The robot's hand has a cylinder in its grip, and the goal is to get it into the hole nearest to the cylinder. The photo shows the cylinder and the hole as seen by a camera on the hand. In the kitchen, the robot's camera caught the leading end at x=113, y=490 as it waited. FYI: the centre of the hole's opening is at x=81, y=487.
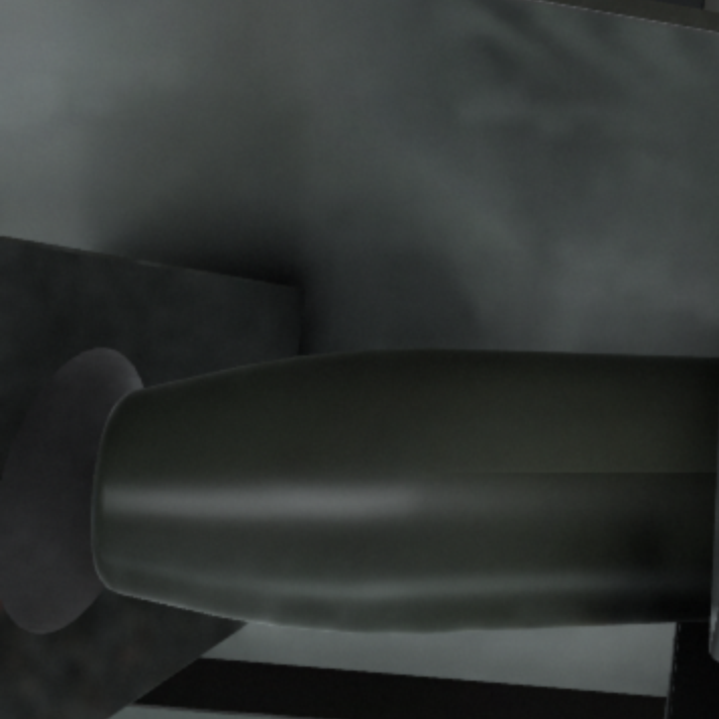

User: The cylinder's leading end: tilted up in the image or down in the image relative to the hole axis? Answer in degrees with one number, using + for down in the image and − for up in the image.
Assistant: 7
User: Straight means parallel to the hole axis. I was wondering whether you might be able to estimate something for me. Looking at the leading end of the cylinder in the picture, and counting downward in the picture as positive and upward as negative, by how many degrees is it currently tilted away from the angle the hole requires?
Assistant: +7°
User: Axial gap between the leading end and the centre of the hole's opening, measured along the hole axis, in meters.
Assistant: 0.0058 m
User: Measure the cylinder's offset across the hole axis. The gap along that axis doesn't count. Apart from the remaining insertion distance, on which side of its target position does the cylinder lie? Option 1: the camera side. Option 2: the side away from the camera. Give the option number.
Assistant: 1
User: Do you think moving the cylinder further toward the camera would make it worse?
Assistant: Yes
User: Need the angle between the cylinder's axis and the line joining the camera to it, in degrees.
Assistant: 78
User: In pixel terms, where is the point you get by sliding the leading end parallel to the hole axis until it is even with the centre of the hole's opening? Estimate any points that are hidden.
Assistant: x=64, y=485
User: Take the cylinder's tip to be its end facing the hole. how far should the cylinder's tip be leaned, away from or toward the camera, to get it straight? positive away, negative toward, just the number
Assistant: +12°
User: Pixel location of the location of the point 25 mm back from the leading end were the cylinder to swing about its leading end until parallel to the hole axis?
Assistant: x=318, y=510
